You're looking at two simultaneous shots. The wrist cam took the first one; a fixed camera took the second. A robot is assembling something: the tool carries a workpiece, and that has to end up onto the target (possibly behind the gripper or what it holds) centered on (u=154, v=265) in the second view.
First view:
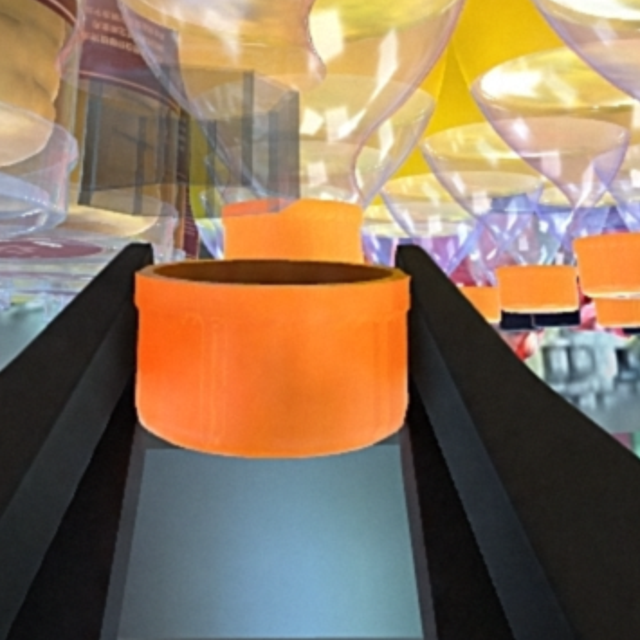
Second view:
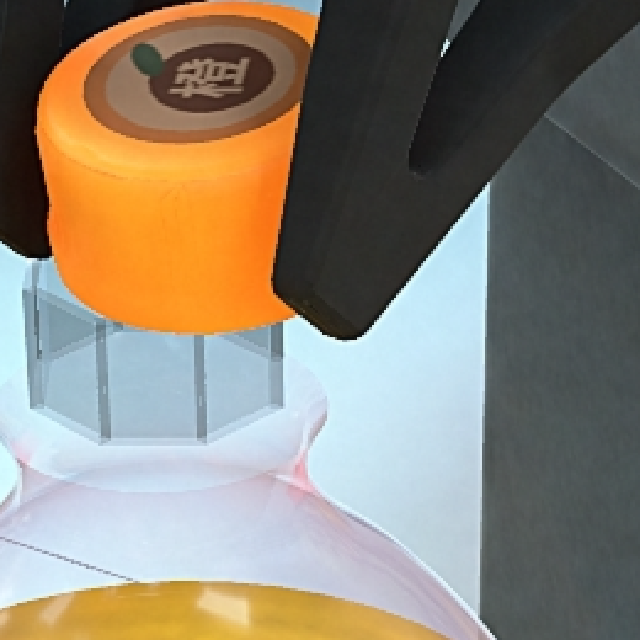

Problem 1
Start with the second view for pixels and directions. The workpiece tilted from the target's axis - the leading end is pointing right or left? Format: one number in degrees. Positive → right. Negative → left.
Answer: 6
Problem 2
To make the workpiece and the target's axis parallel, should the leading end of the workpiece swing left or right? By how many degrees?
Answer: 6° left
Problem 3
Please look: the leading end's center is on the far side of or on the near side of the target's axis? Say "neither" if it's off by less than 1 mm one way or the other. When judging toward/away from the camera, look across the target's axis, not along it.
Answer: Near side
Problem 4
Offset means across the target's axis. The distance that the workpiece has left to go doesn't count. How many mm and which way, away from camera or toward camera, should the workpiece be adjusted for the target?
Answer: 8.1 mm away from the camera.
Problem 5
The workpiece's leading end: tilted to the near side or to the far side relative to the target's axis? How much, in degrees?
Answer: 8° to the far side
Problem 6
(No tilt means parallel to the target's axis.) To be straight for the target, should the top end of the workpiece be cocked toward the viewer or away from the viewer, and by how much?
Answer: Away from the viewer, 8°
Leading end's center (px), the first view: x=273, y=270
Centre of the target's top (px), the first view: x=186, y=202
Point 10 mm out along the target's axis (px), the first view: x=183, y=293
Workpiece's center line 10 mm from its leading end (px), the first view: x=272, y=363
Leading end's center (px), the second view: x=224, y=230
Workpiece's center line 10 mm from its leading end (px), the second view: x=209, y=139
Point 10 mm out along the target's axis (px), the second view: x=151, y=168
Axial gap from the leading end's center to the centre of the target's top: 7.3 mm
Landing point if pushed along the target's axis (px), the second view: x=225, y=302
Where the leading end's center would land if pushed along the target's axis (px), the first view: x=273, y=206
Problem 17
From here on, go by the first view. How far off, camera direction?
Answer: 2.6 mm too far from the camera.
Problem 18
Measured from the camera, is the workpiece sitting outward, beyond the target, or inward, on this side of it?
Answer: Outward
